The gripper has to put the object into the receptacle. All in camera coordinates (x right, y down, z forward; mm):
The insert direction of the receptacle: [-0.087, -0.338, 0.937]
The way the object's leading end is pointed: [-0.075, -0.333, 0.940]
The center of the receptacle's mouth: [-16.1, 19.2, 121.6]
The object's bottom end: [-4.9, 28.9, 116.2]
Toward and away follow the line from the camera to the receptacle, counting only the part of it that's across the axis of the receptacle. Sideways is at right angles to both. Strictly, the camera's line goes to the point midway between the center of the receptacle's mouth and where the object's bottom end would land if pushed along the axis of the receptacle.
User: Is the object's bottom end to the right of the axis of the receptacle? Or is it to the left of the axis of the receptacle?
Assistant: right

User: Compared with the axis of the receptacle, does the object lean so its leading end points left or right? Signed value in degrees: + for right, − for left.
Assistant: +0.7

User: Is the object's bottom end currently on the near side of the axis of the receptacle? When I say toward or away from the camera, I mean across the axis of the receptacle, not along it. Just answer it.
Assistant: no

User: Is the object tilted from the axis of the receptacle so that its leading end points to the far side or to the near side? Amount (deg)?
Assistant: 0.3 degrees to the far side
